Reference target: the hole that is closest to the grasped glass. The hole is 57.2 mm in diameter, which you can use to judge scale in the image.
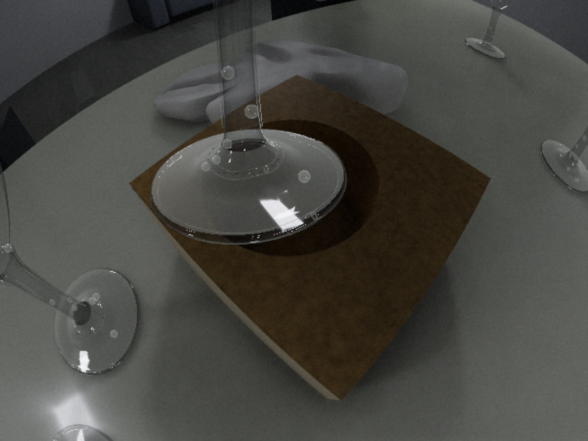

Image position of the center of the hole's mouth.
[289, 174]
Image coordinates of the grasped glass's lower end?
[247, 176]
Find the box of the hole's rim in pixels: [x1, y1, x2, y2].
[200, 119, 378, 256]
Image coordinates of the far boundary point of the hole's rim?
[277, 120]
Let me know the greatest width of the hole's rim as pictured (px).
178 px
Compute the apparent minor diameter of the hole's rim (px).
135 px
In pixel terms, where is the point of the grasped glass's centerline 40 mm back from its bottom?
[236, 31]
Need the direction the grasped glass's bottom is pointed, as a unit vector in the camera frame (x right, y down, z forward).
[-0.01, 0.76, 0.65]
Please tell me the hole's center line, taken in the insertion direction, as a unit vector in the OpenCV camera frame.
[0.04, 0.55, 0.83]
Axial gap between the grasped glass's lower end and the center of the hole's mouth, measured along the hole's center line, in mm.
8.0 mm
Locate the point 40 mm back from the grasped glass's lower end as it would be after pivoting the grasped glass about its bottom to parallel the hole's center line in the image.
[218, 44]
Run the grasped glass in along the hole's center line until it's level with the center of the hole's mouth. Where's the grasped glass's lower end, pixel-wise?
[251, 193]
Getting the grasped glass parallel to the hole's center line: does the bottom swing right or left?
right
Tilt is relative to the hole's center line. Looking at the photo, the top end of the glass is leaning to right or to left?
right
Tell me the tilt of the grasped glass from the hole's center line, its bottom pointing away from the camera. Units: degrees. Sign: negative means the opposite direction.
-15
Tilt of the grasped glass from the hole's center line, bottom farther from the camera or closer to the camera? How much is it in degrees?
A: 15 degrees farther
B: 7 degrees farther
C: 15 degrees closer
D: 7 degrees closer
C
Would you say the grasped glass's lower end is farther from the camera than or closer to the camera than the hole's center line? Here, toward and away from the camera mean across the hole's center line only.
closer
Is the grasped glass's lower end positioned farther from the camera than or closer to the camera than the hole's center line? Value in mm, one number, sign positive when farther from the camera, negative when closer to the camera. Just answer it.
-5.4
